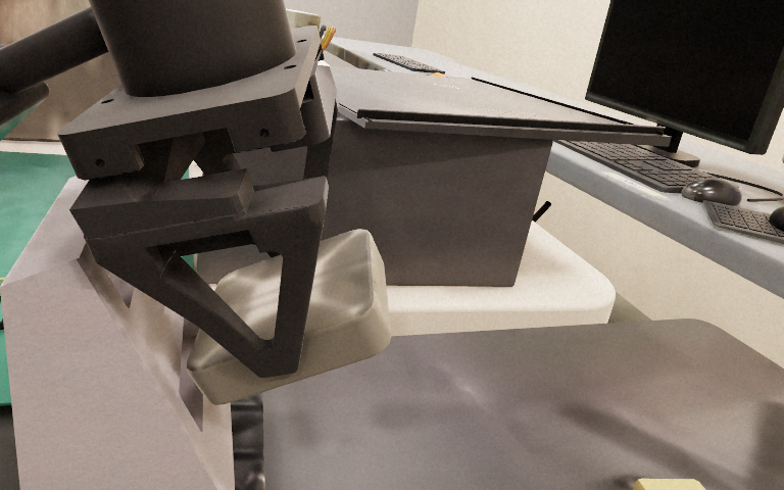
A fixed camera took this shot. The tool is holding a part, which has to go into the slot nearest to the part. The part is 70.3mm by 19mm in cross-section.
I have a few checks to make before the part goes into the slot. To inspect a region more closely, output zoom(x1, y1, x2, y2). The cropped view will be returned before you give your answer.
zoom(120, 150, 460, 490)
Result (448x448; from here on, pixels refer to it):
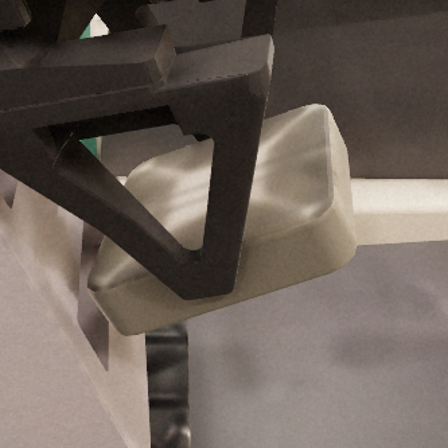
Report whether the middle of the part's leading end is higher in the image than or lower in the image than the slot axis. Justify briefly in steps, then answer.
Leading end at (121, 245), slot at (95, 275)
Gap along the axis ≈ 11.5 mm
Pushed straight in, it lands at (86, 259)
Its miss has a component of 18.8 px toward the top of the picture
Scale that way ≈ 3.14 px/mm
Offset = 18.8 / 3.14 = 6.0 mm
=> higher
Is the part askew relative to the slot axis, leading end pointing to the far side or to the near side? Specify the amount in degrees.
far side, 15°
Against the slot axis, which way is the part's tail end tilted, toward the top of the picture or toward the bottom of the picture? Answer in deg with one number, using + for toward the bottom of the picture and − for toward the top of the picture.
3
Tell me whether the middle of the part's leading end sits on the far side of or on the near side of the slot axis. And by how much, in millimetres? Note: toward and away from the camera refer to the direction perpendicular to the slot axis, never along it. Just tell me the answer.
near side, 3.5 mm
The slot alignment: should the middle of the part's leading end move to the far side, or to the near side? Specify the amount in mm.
far side, 3.5 mm
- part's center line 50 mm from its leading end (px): (265, 197)
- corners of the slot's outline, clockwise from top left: (85, 195), (109, 241), (108, 374), (76, 321)
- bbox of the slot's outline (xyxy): [76, 195, 109, 374]
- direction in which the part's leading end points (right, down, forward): [-0.94, 0.32, 0.14]
